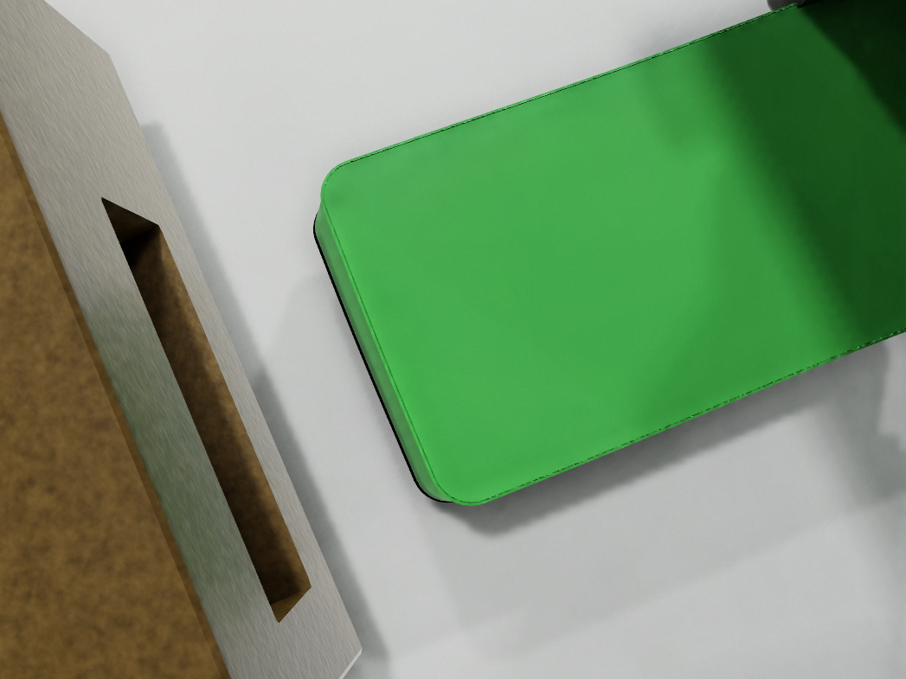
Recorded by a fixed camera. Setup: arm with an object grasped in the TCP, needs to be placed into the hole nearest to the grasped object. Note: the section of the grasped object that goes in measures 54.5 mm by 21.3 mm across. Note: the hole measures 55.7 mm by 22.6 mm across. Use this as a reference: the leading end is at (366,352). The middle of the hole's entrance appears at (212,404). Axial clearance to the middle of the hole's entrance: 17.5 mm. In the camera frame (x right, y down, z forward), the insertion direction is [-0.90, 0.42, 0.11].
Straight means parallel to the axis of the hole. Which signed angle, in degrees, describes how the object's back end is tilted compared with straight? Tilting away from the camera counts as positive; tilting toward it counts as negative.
+15.8°
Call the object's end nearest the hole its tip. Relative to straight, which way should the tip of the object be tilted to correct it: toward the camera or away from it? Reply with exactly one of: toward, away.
away
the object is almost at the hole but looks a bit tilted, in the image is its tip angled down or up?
its tip is angled up.
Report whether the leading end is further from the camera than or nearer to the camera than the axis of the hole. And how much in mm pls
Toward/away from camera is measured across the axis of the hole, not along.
further, 30.8 mm
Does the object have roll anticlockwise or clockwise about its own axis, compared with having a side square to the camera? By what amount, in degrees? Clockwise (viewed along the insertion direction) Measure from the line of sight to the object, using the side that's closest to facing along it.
clockwise, 5.9 degrees
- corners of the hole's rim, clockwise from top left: (99,196), (159,225), (314,592), (277,623)
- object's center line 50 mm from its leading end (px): (653,244)
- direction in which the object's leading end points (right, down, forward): [-0.92, 0.34, -0.17]
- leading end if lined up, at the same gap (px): (334,347)
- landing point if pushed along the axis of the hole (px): (265,399)
